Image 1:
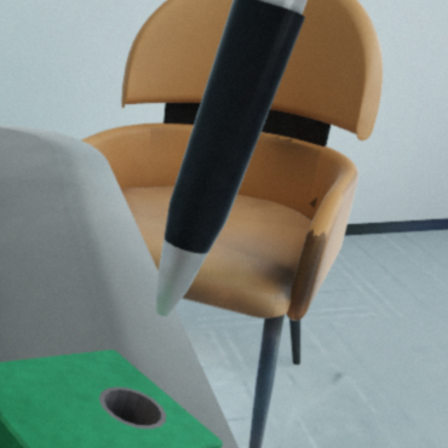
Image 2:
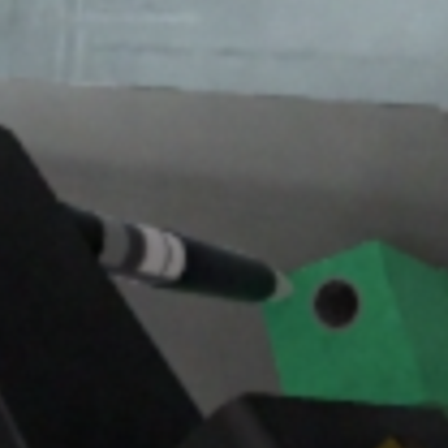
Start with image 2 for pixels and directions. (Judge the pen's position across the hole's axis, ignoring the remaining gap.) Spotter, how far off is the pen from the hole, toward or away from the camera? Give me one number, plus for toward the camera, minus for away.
-3.3 mm

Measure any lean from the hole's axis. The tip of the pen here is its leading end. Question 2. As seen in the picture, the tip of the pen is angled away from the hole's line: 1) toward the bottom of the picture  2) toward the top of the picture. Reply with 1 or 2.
2

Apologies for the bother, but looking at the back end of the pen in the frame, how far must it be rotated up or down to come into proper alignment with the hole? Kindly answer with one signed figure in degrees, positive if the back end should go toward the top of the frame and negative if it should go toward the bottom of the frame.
+2°

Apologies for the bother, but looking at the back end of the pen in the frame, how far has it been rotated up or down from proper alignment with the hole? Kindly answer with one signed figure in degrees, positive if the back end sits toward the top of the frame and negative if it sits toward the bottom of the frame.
-2°
